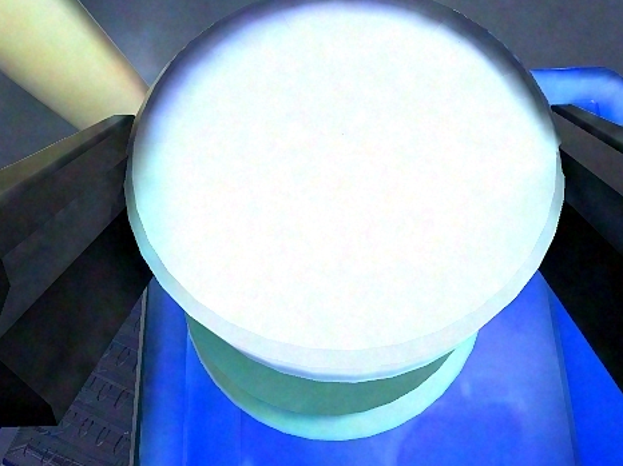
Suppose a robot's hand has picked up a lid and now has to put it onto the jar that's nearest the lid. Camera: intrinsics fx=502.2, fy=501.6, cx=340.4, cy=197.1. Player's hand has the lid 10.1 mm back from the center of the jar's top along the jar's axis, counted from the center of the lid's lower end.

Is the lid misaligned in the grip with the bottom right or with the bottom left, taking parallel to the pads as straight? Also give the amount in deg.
0°
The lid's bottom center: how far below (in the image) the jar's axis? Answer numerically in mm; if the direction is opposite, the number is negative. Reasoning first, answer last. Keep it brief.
Bottom at (344, 192), jar at (329, 251)
Gap along the axis ≈ 10.1 mm
Pushed straight on, it lands at (344, 206)
Its miss has a component of 45.1 px up in the image
Scale that way ≈ 4.82 px/mm
Offset = 45.1 / 4.82 = 9.4 mm
Answer: -9.4
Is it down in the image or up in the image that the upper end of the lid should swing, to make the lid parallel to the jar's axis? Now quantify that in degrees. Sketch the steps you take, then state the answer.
Bottom at (344, 192)
10 mm back along its center line: (343, 166)
If it were straight, that would be at (343, 174)
The difference has a component of 8.9 px up in the image
At about 5.64 px/mm, that's 8.9 / 5.64 = 1.6 mm
Its upper end leans asin(1.6 / 10) = 9° that way, so its bottom points down in the image
Answer: 9° down
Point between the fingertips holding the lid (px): (342, 154)
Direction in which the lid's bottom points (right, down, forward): [0.02, 0.43, 0.90]
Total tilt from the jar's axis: 9°
